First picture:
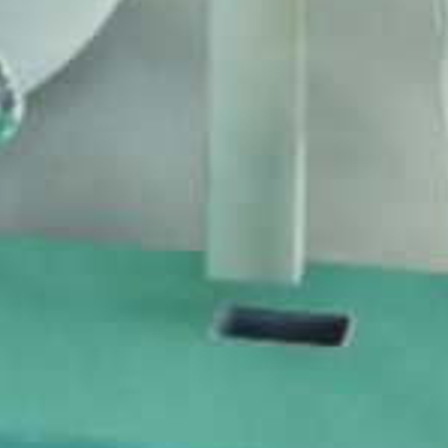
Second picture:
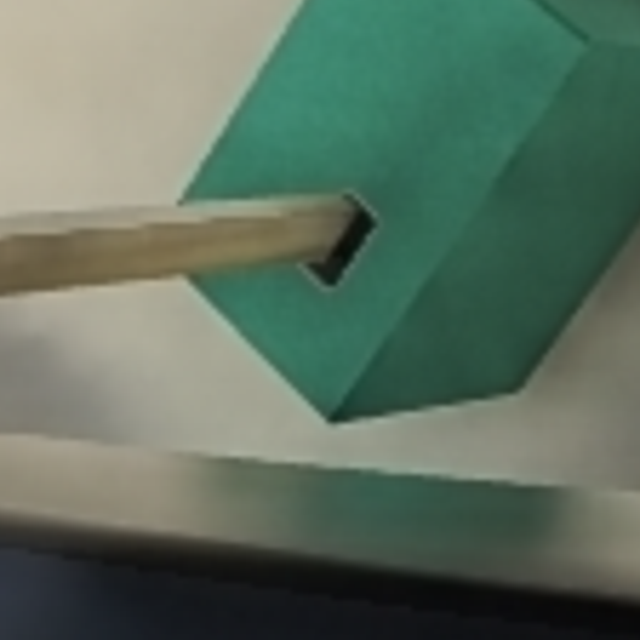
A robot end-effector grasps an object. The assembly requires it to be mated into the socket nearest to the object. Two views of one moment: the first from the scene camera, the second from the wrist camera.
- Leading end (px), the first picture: (253, 274)
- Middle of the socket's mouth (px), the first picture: (282, 325)
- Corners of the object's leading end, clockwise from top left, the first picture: (208, 263), (302, 270), (297, 285), (203, 278)
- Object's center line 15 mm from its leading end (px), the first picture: (257, 92)
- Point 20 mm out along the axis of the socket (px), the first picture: (288, 91)
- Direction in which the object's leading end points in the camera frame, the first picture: [0.00, 0.89, 0.46]
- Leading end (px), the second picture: (332, 226)
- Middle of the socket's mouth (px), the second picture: (338, 241)
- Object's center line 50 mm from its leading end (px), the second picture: (47, 255)
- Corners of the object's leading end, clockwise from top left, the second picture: (340, 191), (359, 207), (324, 261), (305, 245)
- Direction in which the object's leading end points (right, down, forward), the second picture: [0.57, 0.02, 0.82]
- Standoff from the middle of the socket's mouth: 4 mm
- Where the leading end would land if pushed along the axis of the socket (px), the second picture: (352, 226)
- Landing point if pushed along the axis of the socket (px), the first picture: (252, 320)
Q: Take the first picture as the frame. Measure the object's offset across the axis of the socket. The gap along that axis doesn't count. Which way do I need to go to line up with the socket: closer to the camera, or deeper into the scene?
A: Closer to the camera.
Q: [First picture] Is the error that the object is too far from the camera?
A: Yes
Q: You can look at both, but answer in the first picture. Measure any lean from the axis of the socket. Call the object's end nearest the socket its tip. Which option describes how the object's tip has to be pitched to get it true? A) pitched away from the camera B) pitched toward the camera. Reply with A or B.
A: A
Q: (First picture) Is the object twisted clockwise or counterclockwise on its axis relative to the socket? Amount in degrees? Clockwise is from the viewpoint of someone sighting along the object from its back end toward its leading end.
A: Counterclockwise, 1 degree
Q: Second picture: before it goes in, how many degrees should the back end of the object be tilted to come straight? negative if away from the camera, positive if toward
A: -3°
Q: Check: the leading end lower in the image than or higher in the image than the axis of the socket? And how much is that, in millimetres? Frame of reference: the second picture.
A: Higher, 2 mm
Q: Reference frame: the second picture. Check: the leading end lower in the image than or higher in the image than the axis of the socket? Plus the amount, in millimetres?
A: Higher, 2 mm
